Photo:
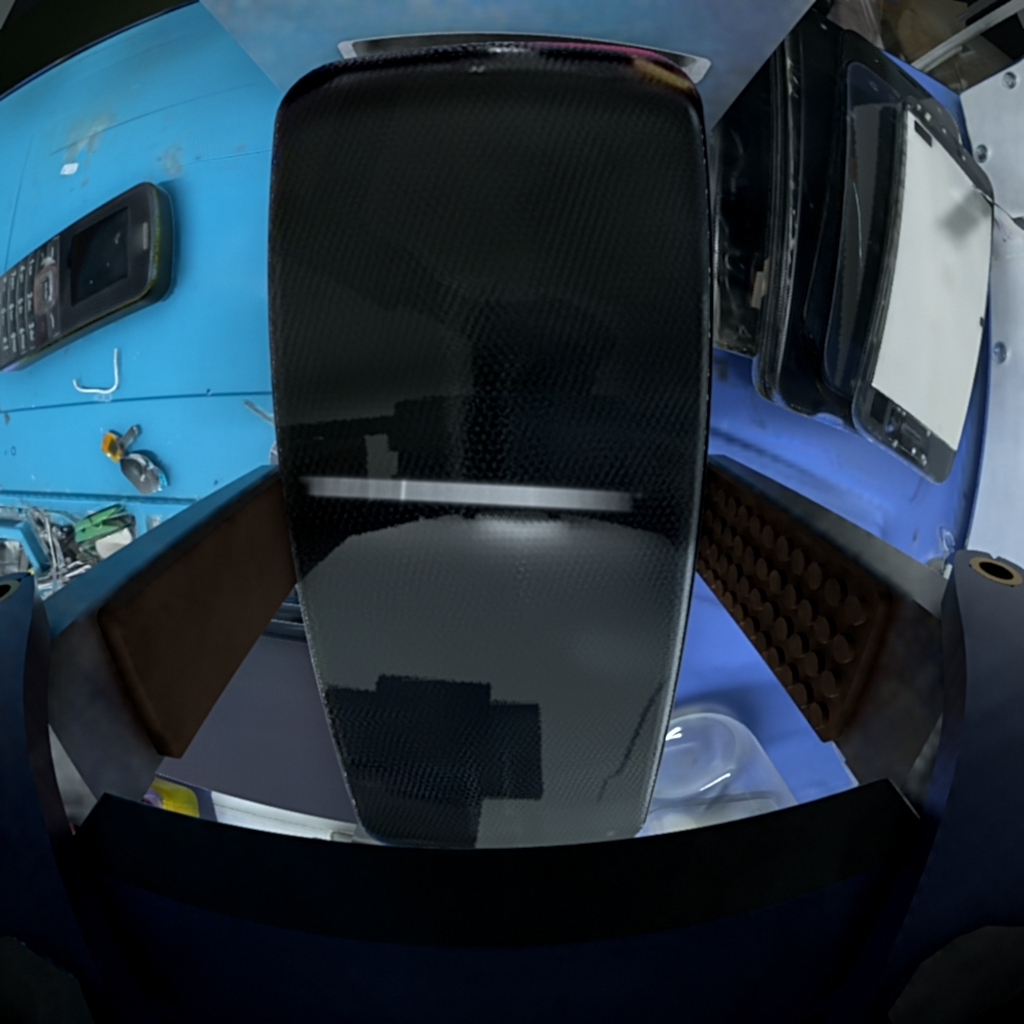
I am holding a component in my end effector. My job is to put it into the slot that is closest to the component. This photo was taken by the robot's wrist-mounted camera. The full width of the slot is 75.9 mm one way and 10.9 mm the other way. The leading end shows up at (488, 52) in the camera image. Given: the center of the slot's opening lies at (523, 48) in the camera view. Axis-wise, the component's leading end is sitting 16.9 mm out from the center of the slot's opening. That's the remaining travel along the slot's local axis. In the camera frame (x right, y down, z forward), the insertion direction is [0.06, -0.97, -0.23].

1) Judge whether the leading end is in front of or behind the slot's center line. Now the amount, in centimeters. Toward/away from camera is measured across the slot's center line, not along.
1.84 cm in front
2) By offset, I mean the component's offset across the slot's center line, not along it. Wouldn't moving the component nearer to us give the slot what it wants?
No
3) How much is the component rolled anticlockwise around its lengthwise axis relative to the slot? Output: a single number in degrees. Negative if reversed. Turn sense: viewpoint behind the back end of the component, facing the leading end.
-1
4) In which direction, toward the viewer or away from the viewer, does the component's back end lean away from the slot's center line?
away
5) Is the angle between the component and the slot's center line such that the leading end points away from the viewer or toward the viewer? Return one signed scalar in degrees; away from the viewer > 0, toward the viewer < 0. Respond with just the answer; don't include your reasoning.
-3
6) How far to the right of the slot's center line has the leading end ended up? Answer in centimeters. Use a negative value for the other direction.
-0.66
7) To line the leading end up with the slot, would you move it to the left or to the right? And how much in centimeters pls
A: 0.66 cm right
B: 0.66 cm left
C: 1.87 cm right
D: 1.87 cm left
A
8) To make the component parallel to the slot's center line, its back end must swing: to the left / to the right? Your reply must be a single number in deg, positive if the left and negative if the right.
4
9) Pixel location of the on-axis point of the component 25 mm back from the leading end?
(488, 167)
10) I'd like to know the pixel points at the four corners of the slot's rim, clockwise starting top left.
(349, 42), (698, 58), (685, 82), (362, 66)
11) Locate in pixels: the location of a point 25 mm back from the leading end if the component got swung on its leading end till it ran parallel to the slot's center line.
(477, 164)
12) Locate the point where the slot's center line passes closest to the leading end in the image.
(518, 104)
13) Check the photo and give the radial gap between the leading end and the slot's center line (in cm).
1.95
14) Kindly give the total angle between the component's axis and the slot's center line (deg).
6
